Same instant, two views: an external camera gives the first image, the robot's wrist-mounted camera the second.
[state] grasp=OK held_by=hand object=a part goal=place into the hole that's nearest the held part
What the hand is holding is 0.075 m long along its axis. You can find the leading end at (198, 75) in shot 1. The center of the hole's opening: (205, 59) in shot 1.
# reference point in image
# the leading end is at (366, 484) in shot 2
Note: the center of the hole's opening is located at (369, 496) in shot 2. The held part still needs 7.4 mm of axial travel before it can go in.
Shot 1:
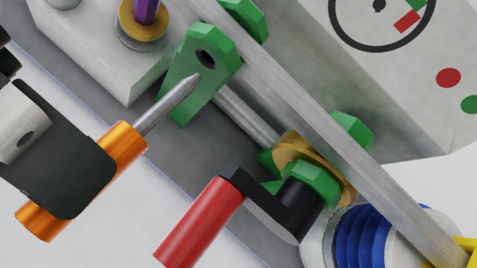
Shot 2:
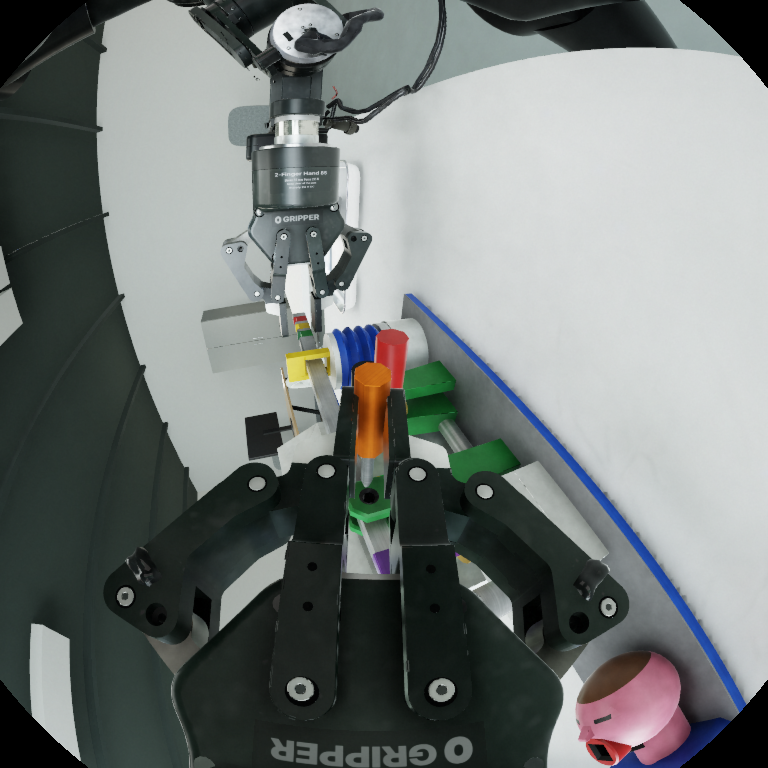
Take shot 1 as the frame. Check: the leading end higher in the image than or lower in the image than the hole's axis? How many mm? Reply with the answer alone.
lower, 2.6 mm
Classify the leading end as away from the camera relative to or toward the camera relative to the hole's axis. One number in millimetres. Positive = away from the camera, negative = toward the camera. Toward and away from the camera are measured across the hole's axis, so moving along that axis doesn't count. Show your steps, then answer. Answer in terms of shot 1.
Shot 1: leading end at (198, 75), hole at (205, 59)
Shot 2: leading end at (366, 484), hole at (369, 496)
Let g be the gap along the axis, d the offset away from shot 1's camera, and s the offset downward in shot 1
s ≈ 2.6 mm
In shot 1 it looks 6.2 mm out along the axis: 0.9 g + 0.44 d = 6.2
In shot 2 it looks -1.8 mm across the axis (right is positive): 0.94 d - 0.33 s = -1.8
Solving: g = 7.4 mm, d = -1.0 mm
Answer: -1.0
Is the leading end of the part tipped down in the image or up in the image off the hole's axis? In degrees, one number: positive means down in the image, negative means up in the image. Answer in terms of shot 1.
3
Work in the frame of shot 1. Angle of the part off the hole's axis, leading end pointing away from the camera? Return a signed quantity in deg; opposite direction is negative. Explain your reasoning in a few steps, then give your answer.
If it were straight, the part would be seen about 66° from end-on
It's seen about 65° from end-on
Its rear end leans 66 - 65 = 1° toward the camera, so its leading end points away from the camera
Answer: 1
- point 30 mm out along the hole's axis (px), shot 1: (152, 112)
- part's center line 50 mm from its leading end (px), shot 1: (96, 168)
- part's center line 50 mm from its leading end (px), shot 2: (370, 421)
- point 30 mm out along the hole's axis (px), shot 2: (371, 462)
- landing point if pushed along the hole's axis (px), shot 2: (365, 492)
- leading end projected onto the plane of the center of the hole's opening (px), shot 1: (211, 63)
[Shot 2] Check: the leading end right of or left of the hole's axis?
left
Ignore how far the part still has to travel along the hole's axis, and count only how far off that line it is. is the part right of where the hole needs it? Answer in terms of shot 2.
no
